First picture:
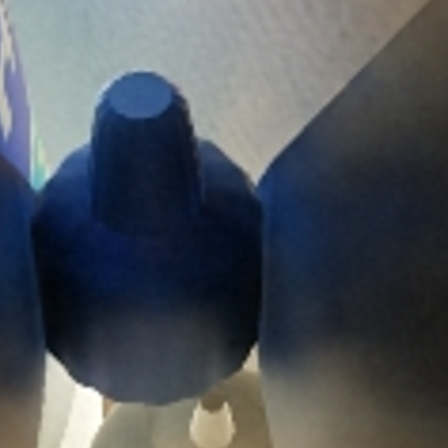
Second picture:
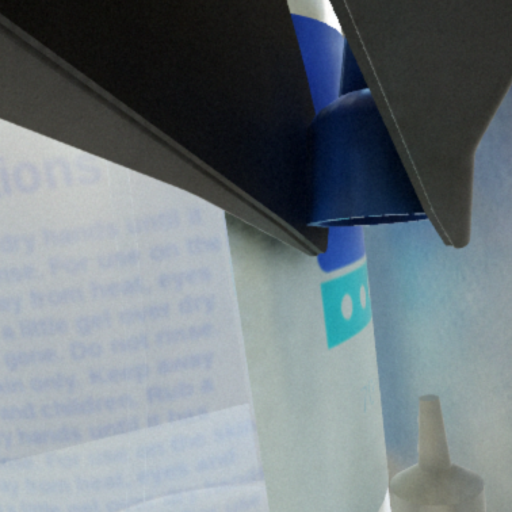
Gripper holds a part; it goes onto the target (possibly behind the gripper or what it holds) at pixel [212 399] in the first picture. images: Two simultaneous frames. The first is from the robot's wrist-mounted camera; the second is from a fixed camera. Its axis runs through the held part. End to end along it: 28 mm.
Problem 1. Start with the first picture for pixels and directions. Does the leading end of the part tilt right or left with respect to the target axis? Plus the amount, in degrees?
Left, 1.4°
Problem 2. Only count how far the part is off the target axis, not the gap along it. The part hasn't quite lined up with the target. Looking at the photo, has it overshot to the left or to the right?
It has overshot to the left.
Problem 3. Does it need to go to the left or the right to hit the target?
right
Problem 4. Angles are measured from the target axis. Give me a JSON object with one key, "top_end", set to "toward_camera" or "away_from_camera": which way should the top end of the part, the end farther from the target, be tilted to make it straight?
{"top_end": "toward_camera"}
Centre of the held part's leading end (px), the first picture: (151, 304)
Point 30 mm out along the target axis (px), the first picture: (212, 283)
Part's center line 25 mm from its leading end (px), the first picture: (141, 121)
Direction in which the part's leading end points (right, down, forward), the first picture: [0.06, 0.48, 0.88]
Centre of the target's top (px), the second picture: (428, 397)
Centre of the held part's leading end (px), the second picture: (376, 220)
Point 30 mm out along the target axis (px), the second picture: (411, 192)
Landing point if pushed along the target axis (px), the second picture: (393, 397)
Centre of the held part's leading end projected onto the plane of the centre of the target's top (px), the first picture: (162, 403)
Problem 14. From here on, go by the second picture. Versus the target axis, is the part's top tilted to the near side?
No
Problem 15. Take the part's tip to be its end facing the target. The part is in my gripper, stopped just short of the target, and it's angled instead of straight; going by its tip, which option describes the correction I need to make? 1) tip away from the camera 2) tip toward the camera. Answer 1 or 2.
1
